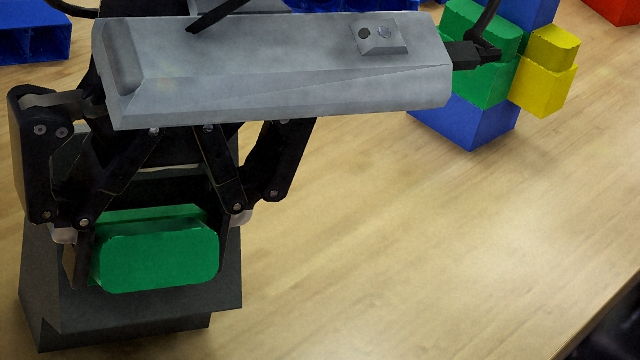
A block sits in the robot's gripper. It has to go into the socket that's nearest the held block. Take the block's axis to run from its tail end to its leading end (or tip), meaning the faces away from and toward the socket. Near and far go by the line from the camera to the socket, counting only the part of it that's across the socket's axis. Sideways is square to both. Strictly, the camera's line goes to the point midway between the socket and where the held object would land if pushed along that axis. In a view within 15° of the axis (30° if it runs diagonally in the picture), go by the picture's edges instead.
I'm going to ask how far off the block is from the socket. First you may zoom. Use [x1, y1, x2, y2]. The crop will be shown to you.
[0, 100, 260, 360]
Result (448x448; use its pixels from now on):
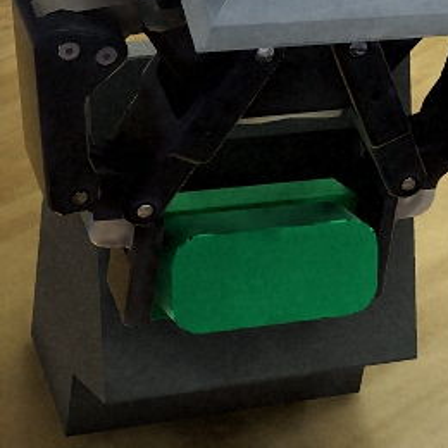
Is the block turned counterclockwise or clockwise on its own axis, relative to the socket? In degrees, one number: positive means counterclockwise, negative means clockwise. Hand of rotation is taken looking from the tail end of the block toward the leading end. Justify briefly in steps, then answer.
Across its leading end, its midline runs from (232, 187) to (233, 289)
Matched to the socket, that would run from (232, 187) to (233, 289)
So it's rolled about 0°
Answer: 0
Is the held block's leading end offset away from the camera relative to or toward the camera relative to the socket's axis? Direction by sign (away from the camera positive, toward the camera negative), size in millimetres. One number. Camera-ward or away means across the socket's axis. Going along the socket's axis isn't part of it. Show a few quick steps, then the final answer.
Leading end at (233, 238), socket at (253, 196)
Gap along the axis ≈ 4.1 mm
Pushed straight in, it lands at (228, 236)
Its miss has a component of 3.0 px toward the camera
Scale that way ≈ 3.18 px/mm
Offset = 3.0 / 3.18 = 0.9 mm
Answer: -0.9
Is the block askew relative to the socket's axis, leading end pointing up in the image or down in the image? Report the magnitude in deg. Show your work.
Leading end at (233, 238)
30 mm back along its center line: (266, 266)
If it were straight, that would be at (267, 258)
The difference has a component of 8.0 px down in the image
At about 3.6 px/mm, that's 8.0 / 3.6 = 2.2 mm
Its tail end leans asin(2.2 / 30) = 4° that way, so its leading end points up in the image
Answer: up, 4°
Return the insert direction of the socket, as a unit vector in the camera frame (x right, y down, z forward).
[-0.46, -0.14, 0.88]
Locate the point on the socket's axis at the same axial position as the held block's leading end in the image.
(258, 199)
